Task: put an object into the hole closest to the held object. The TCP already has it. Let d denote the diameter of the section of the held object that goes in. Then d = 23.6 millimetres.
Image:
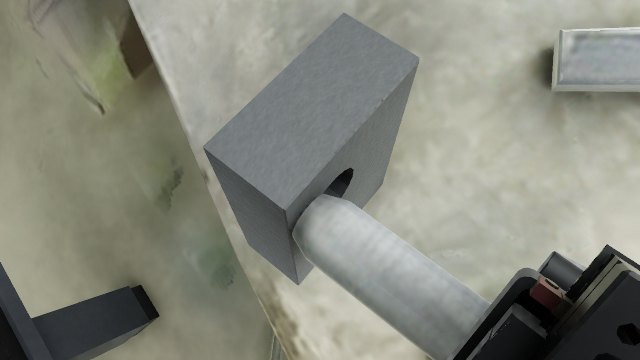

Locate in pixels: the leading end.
[309, 215]
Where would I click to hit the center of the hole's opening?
[329, 200]
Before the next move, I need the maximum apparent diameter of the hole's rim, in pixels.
78 px
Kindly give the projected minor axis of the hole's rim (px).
18 px
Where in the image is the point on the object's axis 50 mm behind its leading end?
[435, 311]
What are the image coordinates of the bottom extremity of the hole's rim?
[305, 232]
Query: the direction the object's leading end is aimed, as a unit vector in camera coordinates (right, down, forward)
[-0.78, -0.57, 0.27]
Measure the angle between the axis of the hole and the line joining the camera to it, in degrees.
77°
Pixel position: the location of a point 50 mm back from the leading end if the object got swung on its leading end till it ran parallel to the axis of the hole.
[435, 312]
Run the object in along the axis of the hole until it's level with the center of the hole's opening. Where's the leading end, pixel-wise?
[306, 213]
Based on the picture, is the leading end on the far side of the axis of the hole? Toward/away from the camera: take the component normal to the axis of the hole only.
No
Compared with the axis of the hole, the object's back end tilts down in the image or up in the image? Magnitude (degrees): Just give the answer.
0°
